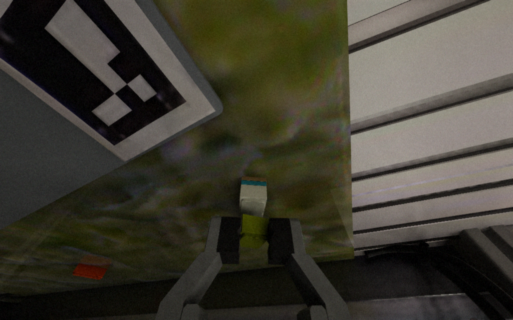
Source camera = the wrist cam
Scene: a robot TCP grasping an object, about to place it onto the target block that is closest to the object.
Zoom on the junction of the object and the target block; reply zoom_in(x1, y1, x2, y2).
zoom_in(180, 170, 280, 270)
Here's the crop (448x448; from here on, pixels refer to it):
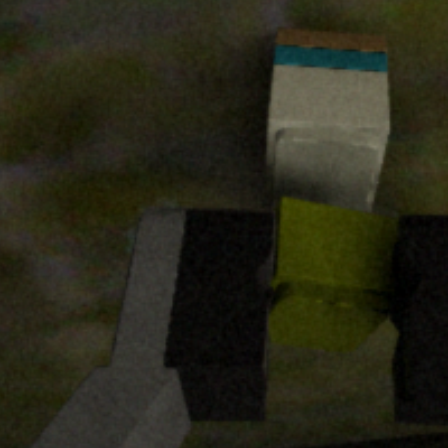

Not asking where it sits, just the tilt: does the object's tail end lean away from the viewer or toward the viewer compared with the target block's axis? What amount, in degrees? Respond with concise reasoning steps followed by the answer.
If it were straight, the object would be seen about 61° from end-on
It's seen about 63° from end-on
Its tail end leans 63 - 61 = 2° away from the viewer, so its leading end points toward the viewer
So: away, 2 degrees

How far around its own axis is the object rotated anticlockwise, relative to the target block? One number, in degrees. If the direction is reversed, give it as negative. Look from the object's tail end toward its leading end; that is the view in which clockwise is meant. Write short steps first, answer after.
Across its leading end, its midline runs from (262, 225) to (377, 245)
Matched to the target block, that would run from (260, 232) to (381, 238)
So it's rolled about 15° clockwise
So: -15

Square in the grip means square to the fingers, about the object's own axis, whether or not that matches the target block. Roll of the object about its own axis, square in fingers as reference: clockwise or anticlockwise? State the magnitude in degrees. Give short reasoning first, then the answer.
Across its leading end, its midline runs from (262, 225) to (377, 245)
Square in the fingers, that would run from (260, 233) to (381, 237)
So it's rolled about 17° clockwise
So: clockwise, 17 degrees

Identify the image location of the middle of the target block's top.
(321, 189)

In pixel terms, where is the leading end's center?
(321, 235)

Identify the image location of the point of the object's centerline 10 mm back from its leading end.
(319, 314)

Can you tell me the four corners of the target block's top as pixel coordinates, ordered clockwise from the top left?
(274, 138), (381, 145), (362, 233), (268, 227)

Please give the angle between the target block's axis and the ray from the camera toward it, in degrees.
58 degrees

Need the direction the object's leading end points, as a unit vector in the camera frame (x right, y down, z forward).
[0.00, -0.69, 0.73]

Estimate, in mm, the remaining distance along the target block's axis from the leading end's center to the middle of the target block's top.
7.0 mm

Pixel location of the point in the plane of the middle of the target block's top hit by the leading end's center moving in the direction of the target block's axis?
(322, 188)

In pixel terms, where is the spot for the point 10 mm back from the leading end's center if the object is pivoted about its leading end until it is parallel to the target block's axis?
(318, 313)
